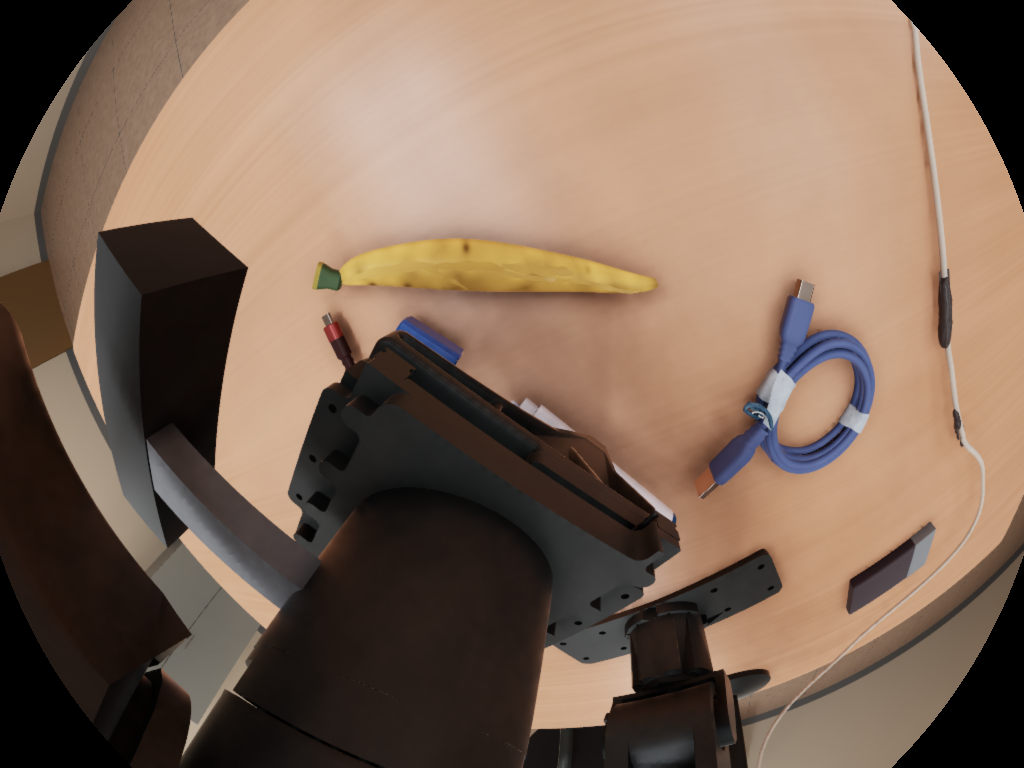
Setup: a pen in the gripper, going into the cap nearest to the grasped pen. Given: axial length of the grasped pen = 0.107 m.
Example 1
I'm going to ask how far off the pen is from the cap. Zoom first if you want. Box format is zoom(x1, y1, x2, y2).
zoom(440, 320, 540, 420)
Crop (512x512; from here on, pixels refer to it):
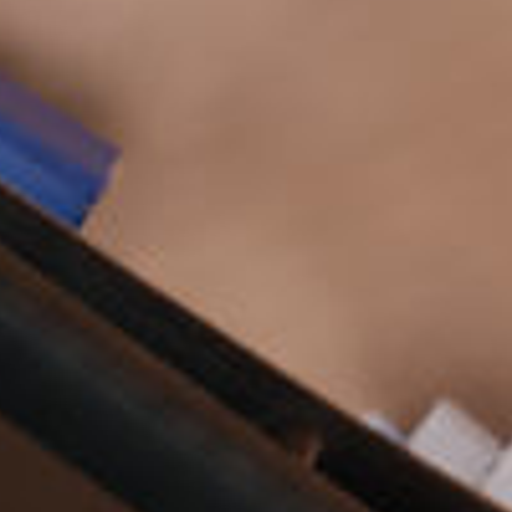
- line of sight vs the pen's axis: 89.1°
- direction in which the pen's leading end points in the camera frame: [-0.78, -0.63, 0.04]
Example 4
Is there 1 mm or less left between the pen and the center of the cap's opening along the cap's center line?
no
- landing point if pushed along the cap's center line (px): (74, 232)
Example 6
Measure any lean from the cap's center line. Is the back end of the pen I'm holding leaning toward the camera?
Yes.
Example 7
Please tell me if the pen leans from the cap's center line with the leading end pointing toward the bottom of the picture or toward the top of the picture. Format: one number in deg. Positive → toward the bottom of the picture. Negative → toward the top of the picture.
-5.7
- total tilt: 10.1°
